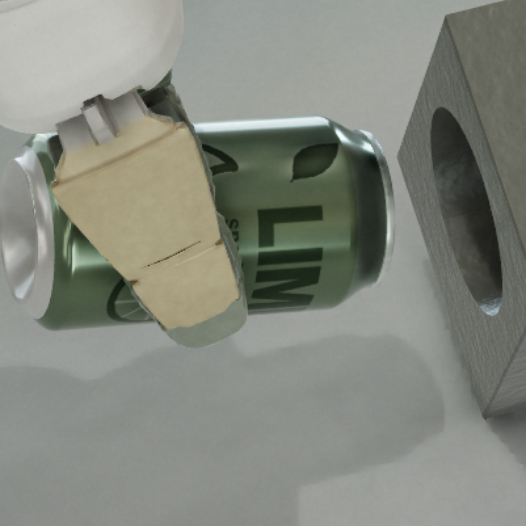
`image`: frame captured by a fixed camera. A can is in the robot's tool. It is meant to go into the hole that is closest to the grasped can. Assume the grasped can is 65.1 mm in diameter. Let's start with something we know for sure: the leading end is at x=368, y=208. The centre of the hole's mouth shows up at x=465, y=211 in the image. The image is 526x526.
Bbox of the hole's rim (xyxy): [430, 107, 502, 315]
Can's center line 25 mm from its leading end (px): x=297, y=213
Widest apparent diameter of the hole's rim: 215 px
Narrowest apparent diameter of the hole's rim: 49 px
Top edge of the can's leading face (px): x=360, y=129
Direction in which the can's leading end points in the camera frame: [0.94, -0.06, 0.33]
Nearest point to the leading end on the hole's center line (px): x=387, y=231
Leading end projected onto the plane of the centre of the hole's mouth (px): x=445, y=189
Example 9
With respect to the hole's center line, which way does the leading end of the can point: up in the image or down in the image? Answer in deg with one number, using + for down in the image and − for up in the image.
9.8
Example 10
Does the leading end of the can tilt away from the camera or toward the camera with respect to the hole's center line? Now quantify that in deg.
8.1° away
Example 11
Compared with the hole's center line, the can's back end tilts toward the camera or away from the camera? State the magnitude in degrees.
8.1° toward
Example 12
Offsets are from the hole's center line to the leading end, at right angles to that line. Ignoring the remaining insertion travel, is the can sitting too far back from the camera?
Yes.
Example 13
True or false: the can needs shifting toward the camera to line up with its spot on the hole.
True
